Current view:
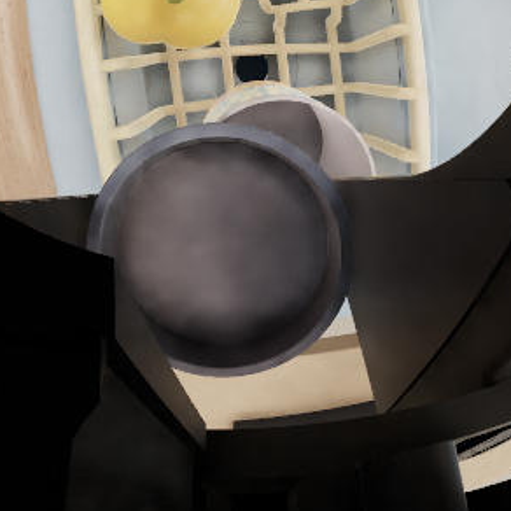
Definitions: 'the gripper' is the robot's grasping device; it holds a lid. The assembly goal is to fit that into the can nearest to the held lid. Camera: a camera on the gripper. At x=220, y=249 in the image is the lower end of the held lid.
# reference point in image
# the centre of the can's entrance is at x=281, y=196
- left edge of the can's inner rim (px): x=186, y=209
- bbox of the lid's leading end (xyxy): [114, 138, 330, 345]
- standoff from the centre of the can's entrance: 21.4 mm
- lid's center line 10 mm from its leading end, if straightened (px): x=219, y=267
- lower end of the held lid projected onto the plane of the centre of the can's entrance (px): x=222, y=218
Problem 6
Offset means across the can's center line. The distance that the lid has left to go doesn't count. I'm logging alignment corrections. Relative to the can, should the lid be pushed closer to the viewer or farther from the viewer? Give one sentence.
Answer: It should be pushed closer to the viewer.
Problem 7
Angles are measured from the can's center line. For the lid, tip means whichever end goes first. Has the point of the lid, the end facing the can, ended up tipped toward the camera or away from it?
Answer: Away from it
